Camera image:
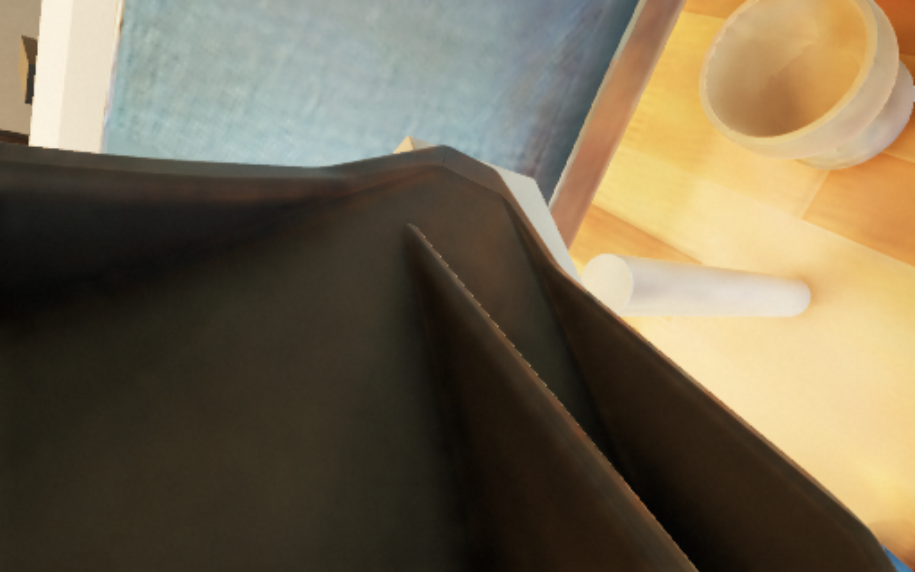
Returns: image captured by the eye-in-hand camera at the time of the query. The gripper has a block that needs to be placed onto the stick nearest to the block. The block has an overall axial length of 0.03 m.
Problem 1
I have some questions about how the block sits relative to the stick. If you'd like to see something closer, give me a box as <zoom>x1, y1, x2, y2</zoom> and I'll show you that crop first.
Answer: <zoom>400, 70, 740, 410</zoom>
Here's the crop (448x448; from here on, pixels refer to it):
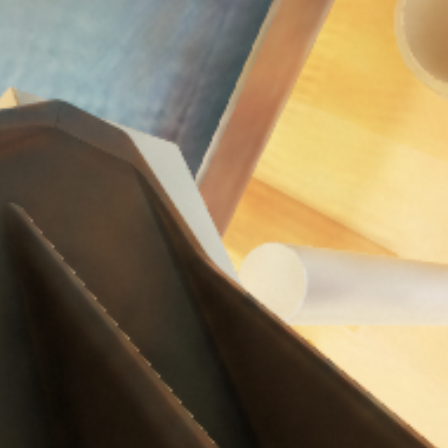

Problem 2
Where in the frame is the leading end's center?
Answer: (143, 277)

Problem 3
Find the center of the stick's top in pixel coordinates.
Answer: (269, 283)

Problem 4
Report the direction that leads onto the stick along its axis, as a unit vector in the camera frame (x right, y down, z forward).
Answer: [0.75, 0.04, 0.66]

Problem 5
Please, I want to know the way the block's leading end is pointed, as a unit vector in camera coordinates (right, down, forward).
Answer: [0.73, 0.10, 0.67]

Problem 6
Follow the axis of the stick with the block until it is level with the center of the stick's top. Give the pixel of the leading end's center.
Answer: (283, 286)

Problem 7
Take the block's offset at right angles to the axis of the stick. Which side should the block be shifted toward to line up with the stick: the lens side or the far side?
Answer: the far side

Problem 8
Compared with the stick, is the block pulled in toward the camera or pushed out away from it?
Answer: Pulled in

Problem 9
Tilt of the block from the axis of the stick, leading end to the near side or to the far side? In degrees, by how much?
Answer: 1° to the far side

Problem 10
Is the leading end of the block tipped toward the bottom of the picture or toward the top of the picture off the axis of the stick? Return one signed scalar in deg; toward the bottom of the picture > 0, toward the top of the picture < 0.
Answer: 3

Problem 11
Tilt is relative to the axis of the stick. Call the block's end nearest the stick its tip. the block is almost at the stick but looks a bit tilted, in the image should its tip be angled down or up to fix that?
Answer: its tip should be angled up.
